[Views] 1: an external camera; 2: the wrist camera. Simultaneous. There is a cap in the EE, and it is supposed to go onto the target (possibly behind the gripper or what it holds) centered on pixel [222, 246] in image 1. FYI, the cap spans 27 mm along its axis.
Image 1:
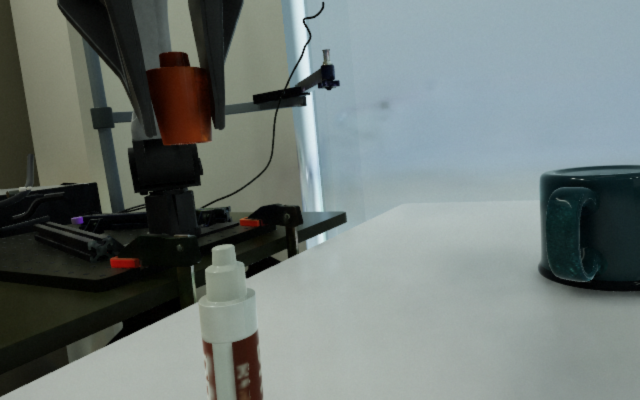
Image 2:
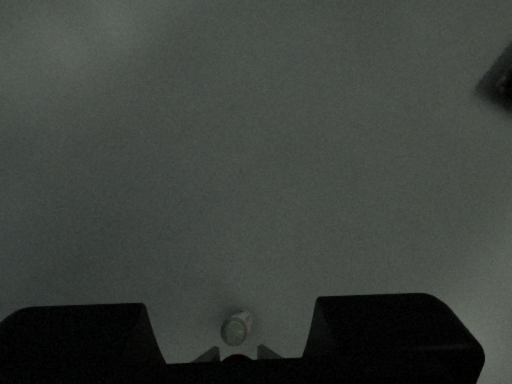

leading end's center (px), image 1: (188, 143)
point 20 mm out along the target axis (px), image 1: (214, 179)
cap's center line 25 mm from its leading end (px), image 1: (179, 61)
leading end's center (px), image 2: (238, 370)
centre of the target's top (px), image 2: (231, 334)
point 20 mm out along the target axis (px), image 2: (228, 338)
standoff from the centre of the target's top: 31.5 mm
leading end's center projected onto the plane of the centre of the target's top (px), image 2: (241, 358)
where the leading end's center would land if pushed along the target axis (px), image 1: (200, 242)
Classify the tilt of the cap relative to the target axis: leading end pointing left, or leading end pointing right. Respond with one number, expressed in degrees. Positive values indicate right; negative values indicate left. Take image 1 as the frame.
-1
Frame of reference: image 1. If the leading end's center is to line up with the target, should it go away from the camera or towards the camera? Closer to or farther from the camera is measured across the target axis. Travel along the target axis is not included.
towards
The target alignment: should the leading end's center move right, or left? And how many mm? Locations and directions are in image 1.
right, 6.5 mm
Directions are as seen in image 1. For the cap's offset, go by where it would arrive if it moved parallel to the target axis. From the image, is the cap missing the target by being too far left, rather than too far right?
Yes
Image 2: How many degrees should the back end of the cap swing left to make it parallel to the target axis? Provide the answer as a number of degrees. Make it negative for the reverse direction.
-1
